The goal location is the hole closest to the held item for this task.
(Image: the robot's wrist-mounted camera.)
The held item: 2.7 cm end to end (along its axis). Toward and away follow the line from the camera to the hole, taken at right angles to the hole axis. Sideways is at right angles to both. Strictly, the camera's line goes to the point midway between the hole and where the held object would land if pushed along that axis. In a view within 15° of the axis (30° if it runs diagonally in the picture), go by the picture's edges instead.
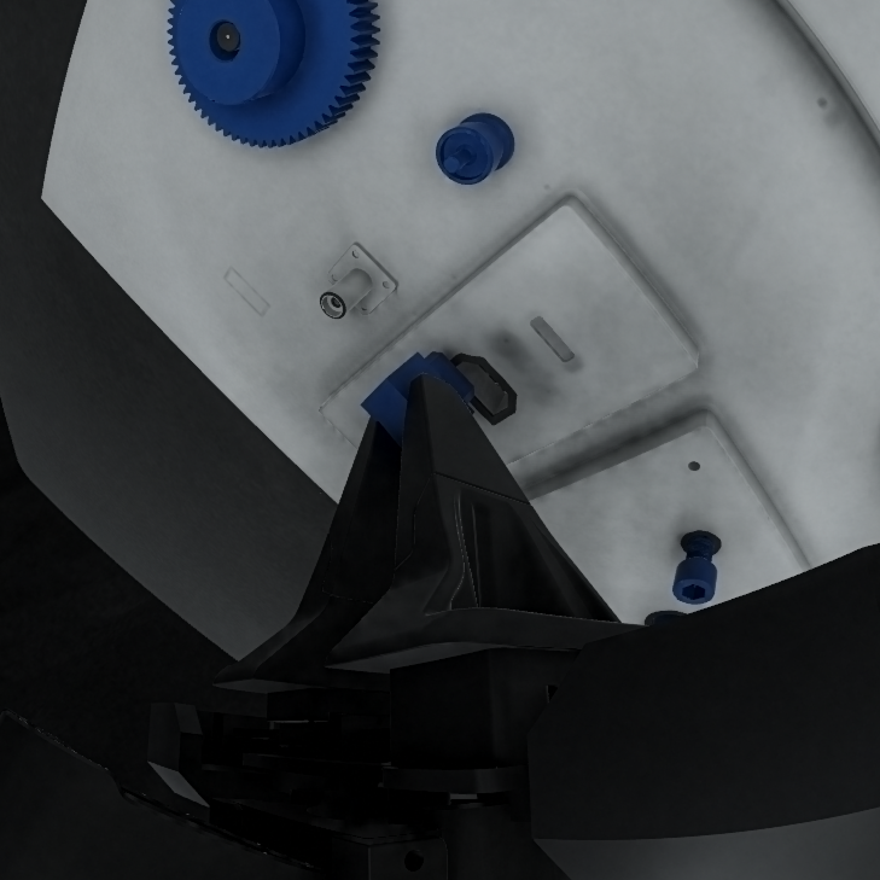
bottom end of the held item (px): (449, 377)

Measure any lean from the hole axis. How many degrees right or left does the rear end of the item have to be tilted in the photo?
6° right.

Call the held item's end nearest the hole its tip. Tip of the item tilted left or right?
Right
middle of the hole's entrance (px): (482, 387)
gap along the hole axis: 4.6 mm
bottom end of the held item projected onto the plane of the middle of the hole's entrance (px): (455, 368)
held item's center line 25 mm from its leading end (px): (406, 420)
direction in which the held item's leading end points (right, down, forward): [0.48, -0.45, 0.75]

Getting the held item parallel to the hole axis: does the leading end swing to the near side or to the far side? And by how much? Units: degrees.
near side, 8 degrees
